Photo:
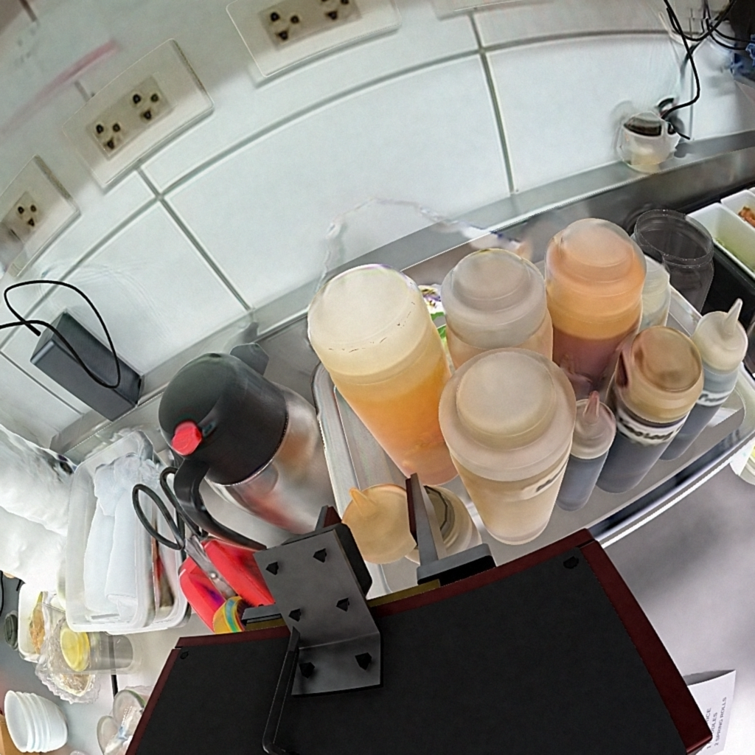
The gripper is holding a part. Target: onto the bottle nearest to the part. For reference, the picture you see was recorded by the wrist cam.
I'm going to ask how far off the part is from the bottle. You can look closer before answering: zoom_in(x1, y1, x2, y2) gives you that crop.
zoom_in(300, 430, 470, 600)
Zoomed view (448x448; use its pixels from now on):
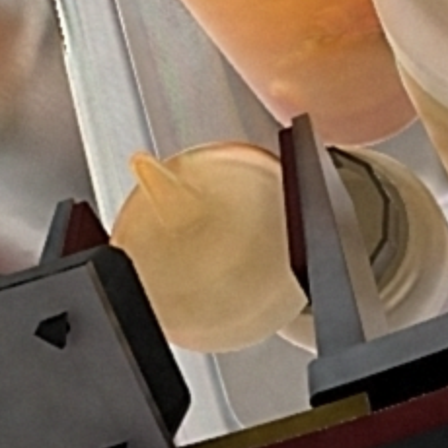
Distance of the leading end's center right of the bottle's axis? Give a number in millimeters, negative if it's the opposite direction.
-11
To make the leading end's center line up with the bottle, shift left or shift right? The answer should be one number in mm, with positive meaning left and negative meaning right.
-11
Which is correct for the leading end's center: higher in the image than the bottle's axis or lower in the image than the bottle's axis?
Lower
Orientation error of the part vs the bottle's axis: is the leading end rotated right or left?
Right
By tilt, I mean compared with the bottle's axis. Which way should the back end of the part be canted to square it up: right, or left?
It should be canted right.
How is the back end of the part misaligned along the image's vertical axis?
Tilted up
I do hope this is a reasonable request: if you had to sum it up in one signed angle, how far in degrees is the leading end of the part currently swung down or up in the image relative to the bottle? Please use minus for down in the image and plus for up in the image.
-14°
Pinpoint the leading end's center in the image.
[230, 260]
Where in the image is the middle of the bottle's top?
[310, 220]
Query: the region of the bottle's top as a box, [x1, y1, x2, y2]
[234, 145, 389, 297]
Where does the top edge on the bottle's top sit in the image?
[307, 145]
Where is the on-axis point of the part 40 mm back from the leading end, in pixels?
[139, 161]
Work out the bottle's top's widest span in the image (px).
160 px
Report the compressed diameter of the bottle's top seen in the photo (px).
145 px
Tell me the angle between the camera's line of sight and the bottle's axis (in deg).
20 degrees
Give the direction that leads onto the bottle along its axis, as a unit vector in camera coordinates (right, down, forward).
[0.34, 0.55, 0.77]
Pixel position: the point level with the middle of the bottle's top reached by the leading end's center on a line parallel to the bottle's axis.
[264, 281]
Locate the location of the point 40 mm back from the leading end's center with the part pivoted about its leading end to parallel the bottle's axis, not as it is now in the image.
[154, 211]
